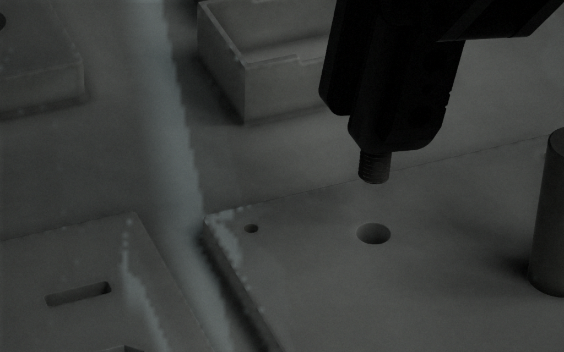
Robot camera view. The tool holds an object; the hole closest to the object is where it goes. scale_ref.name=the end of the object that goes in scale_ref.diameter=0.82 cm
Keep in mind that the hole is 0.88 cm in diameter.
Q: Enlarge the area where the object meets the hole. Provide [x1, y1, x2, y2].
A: [280, 110, 440, 270]
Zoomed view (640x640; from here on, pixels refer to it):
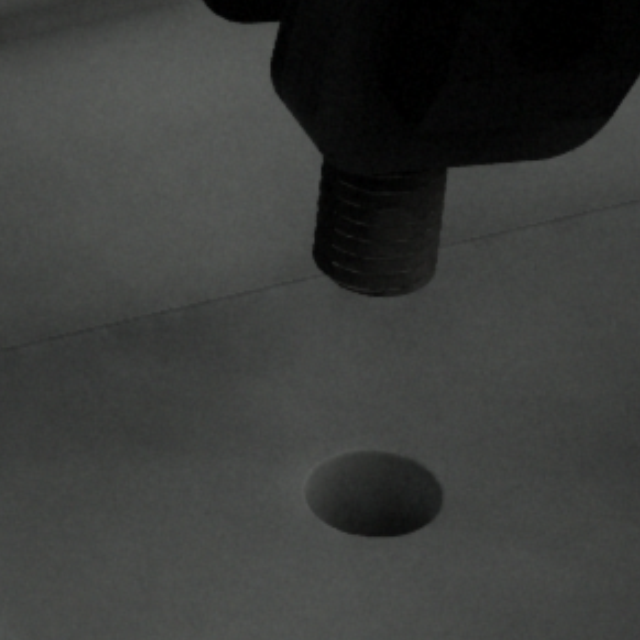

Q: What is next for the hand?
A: Move the object 1 mm to the right and 7 mm nearer to the camera. Then slide it straight in.

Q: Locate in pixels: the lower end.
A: [374, 263]

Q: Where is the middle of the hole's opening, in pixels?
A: [373, 492]

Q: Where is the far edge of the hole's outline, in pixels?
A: [376, 450]

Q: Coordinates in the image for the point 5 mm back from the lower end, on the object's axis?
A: [380, 201]

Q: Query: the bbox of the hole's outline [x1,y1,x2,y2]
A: [306, 450, 440, 535]

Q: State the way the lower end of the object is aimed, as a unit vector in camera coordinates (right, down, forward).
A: [-0.06, 0.81, 0.58]

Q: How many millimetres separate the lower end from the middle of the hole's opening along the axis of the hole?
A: 14 mm

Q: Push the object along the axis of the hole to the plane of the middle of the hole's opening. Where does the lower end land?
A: [361, 428]

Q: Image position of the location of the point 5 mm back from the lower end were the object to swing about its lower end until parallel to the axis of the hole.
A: [378, 202]

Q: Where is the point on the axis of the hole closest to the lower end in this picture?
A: [386, 326]
